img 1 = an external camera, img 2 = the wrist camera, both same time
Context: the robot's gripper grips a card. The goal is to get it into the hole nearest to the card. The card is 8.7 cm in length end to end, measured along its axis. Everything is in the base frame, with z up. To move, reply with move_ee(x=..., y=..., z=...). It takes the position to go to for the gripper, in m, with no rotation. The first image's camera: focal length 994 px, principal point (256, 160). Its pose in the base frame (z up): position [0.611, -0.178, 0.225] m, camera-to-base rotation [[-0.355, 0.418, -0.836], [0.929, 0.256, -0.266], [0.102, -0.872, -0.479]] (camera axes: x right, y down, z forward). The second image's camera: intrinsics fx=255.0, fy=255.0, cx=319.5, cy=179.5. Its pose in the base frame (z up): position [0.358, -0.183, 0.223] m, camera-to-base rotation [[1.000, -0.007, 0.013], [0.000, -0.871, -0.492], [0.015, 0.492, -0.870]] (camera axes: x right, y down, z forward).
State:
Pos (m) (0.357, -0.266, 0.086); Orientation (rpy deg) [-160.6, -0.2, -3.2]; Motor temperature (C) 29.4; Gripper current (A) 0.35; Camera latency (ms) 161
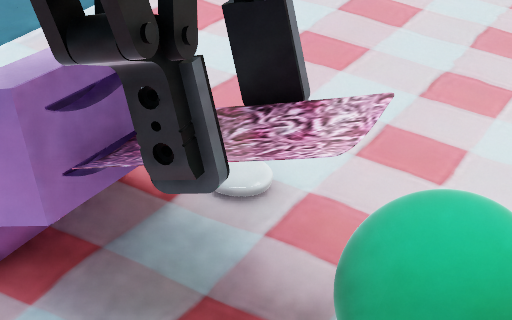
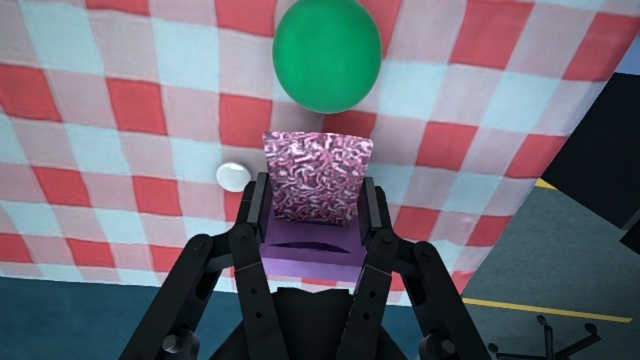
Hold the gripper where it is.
move_ee(x=0.357, y=-0.266, z=0.086)

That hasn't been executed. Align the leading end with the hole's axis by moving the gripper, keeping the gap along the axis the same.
move_ee(x=0.357, y=-0.265, z=0.084)
